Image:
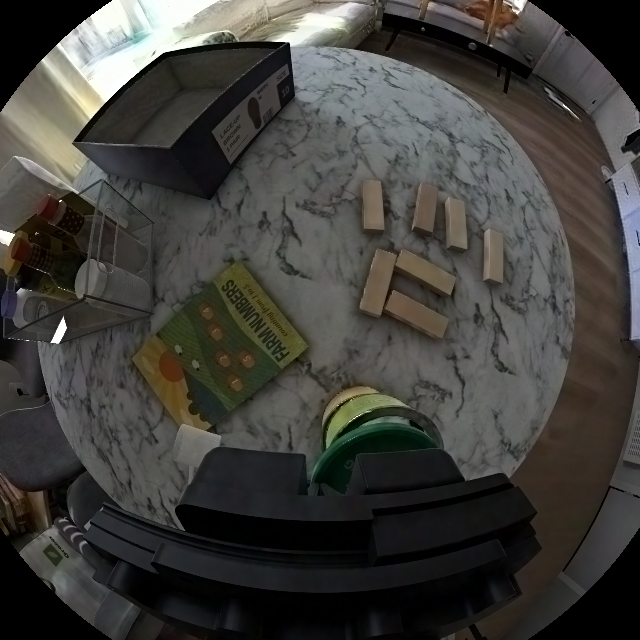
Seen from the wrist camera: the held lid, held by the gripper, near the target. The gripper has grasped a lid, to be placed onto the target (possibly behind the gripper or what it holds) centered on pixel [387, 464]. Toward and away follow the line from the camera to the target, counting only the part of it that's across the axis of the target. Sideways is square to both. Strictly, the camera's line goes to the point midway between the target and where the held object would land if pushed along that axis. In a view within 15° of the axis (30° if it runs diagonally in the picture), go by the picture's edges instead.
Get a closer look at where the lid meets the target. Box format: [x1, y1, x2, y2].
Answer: [230, 310, 510, 590]
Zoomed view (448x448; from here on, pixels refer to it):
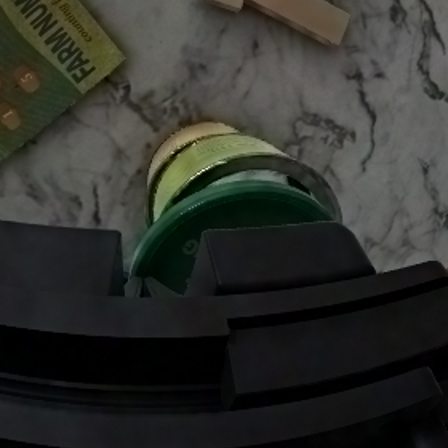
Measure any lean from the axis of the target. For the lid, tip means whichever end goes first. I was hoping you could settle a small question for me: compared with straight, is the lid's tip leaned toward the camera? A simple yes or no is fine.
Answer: Yes
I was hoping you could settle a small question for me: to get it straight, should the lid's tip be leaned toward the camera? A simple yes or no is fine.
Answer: No
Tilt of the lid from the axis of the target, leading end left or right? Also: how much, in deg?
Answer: 0°
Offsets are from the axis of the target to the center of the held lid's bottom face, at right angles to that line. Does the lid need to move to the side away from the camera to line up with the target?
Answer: No
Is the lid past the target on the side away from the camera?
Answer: Yes
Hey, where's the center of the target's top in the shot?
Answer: (252, 247)
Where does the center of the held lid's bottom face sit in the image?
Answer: (240, 280)
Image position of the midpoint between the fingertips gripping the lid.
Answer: (142, 285)
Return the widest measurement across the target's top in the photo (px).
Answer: 198
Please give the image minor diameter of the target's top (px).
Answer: 167
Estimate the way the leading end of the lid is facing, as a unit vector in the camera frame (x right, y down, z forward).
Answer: [0.00, 0.09, 1.00]
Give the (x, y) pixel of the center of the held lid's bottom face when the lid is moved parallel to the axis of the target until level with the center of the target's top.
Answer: (234, 265)
